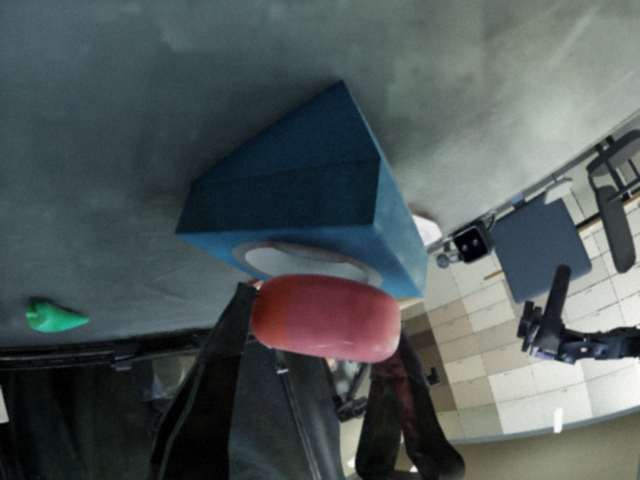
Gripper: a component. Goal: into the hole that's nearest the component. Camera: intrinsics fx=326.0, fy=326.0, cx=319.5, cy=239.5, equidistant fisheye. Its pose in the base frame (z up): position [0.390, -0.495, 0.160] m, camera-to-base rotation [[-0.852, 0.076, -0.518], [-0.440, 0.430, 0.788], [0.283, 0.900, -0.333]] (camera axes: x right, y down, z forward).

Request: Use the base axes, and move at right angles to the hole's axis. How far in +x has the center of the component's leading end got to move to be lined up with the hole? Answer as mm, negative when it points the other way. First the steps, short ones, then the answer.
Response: Move right ≈ -12.5 mm, along [-0.82, -0.36, 0.45]
Move away from the camera ≈ 30.8 mm, along [-0.41, 0.91, -0.01]
x: -12.5 × -0.82 + 30.8 × -0.41 = -2.4 mm
Final answer: -2.4
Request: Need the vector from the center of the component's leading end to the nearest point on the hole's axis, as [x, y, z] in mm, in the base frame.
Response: [-2.6, 32.6, -5.9]
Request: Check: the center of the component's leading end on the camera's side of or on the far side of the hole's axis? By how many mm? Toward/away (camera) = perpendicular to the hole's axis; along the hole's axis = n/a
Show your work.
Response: Leading end at (330,290), hole at (306,271)
Gap along the axis ≈ 14.2 mm
Pushed straight in, it lands at (336,257)
Its miss has a component of 18.8 px towards the camera
Scale that way ≈ 0.61 px/mm
Offset = 18.8 / 0.61 = 30.8 mm
Final answer: 30.8 mm to the camera's side
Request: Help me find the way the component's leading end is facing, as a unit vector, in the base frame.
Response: [-0.40, -0.18, -0.90]
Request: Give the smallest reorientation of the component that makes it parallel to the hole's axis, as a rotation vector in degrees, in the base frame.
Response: [-1, 1, 0]
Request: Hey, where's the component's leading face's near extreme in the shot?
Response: (337,273)
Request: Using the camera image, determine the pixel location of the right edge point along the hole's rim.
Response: (367,282)
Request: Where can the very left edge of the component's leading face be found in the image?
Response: (268,279)
